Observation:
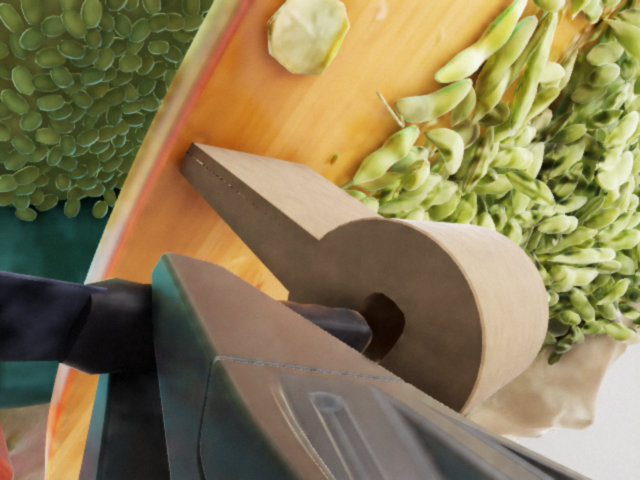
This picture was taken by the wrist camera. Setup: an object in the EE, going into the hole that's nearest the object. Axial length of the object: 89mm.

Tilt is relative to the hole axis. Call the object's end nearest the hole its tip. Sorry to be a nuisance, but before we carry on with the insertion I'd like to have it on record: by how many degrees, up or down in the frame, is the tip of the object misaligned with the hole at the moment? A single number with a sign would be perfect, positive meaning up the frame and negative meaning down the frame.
-13°

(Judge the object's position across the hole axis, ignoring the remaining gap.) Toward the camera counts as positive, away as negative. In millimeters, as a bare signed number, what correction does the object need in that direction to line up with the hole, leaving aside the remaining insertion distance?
2.7

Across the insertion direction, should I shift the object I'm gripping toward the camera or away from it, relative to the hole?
I should shift it toward the camera.

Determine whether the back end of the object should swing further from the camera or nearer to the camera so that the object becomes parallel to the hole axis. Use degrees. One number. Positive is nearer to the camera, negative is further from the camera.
5

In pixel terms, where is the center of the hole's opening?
[372, 330]

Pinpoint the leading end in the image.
[358, 342]

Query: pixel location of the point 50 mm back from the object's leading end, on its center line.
[147, 327]

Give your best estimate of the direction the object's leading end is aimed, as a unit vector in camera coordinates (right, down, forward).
[0.68, 0.18, 0.71]

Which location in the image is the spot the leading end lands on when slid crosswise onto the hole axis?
[366, 331]
